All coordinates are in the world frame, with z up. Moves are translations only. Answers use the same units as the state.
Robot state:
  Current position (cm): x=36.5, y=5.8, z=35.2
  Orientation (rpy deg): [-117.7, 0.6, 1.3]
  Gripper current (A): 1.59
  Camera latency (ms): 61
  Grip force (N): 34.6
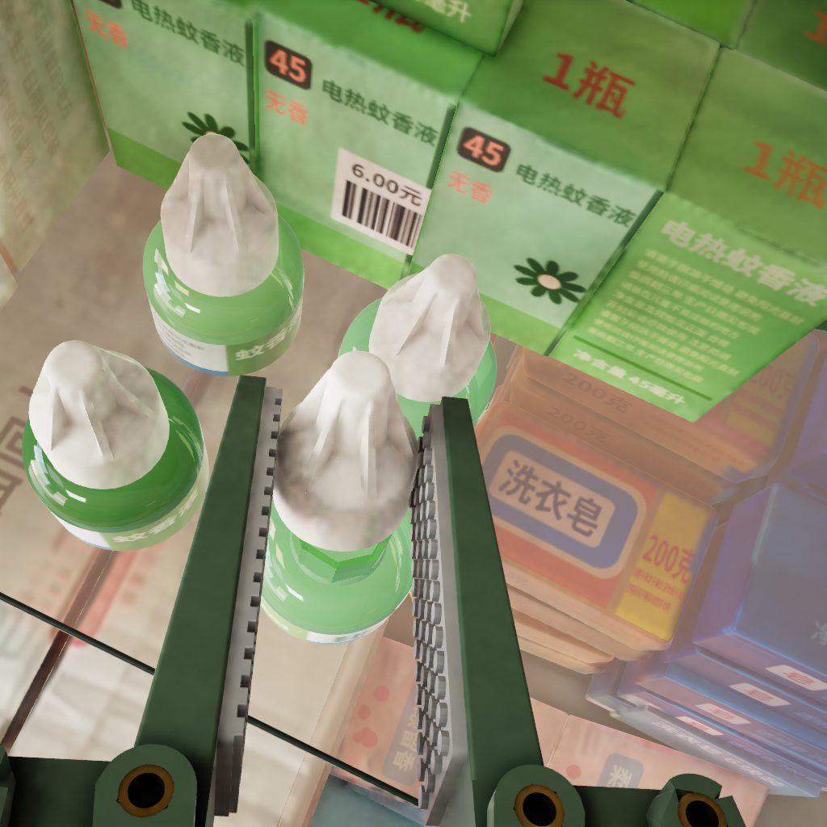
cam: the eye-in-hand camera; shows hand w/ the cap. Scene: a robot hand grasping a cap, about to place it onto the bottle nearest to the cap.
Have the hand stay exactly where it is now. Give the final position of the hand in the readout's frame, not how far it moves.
x=36.5, y=5.8, z=35.2

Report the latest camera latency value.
61 ms
